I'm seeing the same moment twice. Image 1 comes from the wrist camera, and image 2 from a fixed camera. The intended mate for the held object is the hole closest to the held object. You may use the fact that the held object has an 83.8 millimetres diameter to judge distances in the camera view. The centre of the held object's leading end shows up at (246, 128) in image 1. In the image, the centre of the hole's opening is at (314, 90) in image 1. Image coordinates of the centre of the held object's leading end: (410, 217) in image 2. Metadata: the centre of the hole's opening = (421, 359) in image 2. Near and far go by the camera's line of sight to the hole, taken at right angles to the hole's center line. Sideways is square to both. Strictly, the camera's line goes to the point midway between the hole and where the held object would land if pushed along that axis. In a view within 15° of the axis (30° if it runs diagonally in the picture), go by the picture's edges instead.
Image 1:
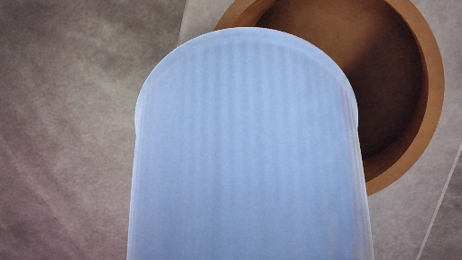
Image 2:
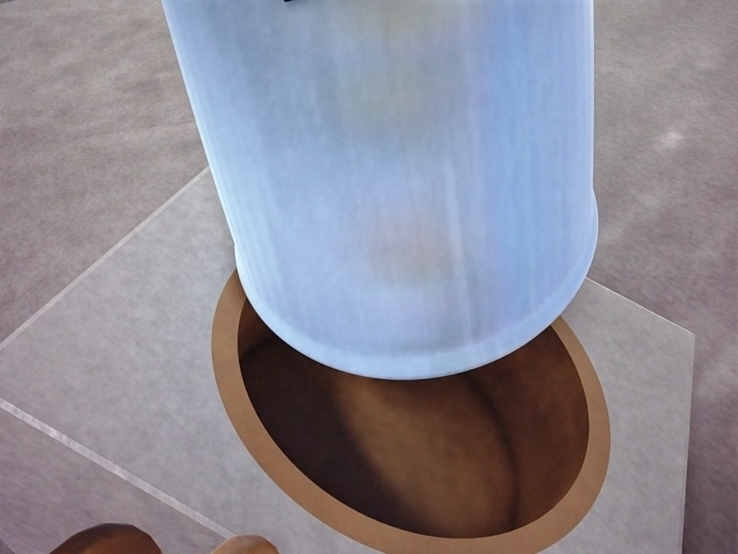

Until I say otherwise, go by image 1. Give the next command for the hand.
Tilt the held object's rear end 15° left and 23° up in the image, pivoting on its leading end. Shift the held object 22 mm right and 13 mm up in the image. Then slide it straight in.
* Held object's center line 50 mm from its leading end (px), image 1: (248, 226)
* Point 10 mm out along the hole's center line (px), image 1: (310, 93)
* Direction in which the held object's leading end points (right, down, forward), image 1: [0.01, -0.59, 0.81]
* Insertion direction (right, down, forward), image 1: [0.29, -0.21, 0.93]
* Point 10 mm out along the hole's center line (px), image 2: (437, 332)
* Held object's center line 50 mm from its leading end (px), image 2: (384, 42)
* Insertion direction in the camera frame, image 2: [-0.30, 0.67, 0.67]
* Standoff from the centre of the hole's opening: 21 mm
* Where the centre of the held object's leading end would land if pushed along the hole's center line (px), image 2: (382, 277)
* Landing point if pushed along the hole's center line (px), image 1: (259, 118)
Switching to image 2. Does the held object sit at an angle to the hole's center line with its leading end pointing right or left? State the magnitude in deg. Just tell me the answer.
Right, 19°
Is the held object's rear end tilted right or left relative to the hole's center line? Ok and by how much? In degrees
Left, 19°
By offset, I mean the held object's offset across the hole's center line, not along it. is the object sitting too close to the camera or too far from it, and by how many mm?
too far from the camera, 19 mm
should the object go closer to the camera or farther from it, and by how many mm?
closer to the camera, 19 mm
